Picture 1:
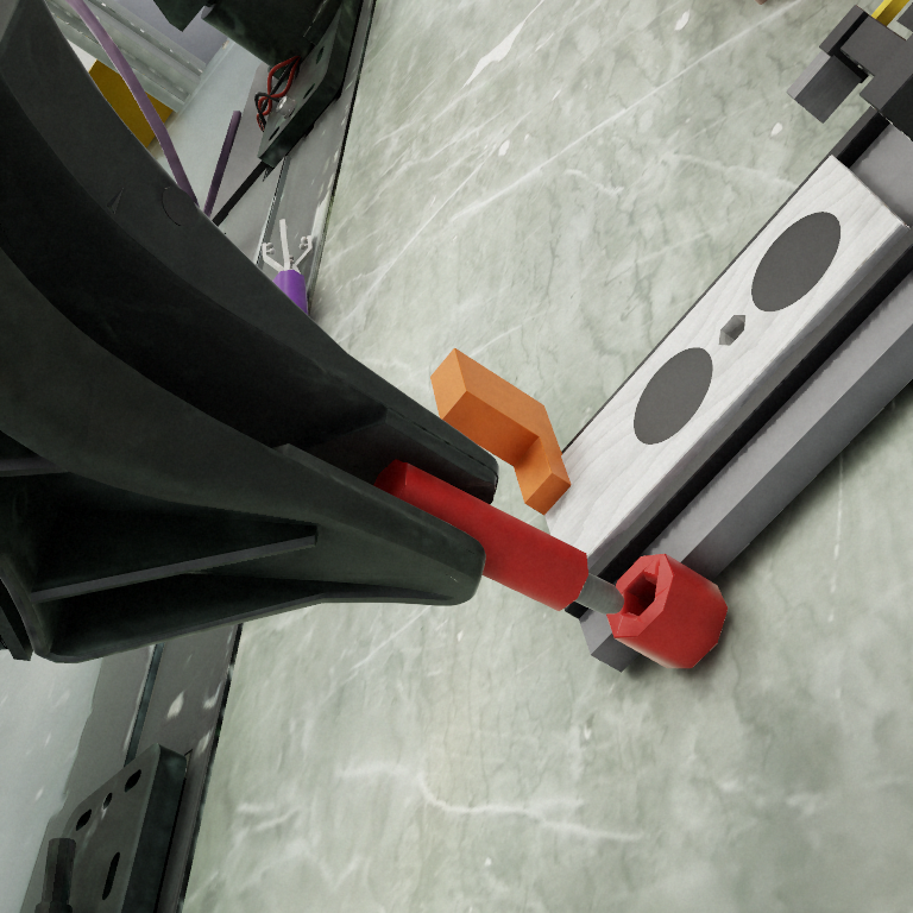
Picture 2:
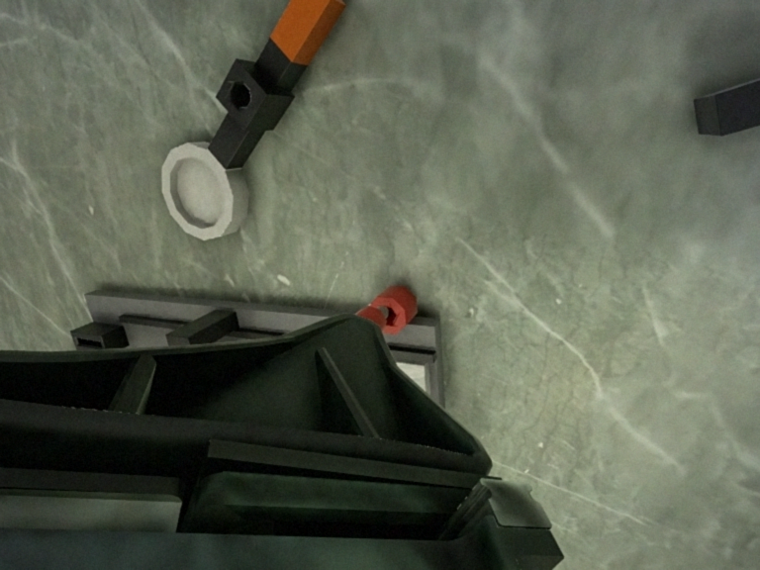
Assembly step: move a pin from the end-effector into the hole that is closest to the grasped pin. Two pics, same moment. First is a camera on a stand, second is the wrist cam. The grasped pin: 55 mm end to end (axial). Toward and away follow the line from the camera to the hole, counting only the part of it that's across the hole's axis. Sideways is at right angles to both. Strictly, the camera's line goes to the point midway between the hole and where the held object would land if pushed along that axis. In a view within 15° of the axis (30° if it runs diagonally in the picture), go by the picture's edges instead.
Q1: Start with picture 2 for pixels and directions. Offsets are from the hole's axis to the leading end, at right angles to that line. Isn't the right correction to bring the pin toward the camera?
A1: No
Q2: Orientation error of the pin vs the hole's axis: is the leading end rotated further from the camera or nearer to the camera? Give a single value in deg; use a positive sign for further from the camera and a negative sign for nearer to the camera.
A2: 4
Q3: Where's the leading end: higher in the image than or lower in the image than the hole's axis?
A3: higher
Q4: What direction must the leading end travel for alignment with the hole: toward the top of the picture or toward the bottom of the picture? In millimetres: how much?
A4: down, 2.4 mm
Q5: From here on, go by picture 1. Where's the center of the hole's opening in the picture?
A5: (638, 595)
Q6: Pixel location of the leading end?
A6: (618, 605)
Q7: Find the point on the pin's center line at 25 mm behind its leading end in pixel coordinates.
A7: (518, 555)
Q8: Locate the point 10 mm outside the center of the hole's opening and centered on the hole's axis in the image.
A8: (601, 573)
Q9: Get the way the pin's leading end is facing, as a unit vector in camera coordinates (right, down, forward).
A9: [0.79, 0.41, 0.45]
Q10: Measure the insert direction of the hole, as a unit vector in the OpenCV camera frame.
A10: [0.78, 0.47, 0.41]
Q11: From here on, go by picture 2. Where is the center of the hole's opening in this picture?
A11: (386, 315)
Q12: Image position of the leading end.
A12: (384, 310)
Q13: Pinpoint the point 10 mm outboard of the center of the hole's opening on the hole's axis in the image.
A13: (377, 324)
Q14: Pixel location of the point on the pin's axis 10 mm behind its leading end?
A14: (375, 318)
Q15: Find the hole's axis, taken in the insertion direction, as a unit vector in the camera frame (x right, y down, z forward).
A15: [0.41, -0.33, 0.85]
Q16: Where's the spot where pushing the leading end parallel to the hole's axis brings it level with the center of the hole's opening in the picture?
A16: (389, 305)
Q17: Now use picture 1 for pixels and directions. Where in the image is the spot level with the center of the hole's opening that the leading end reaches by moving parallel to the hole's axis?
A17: (638, 616)
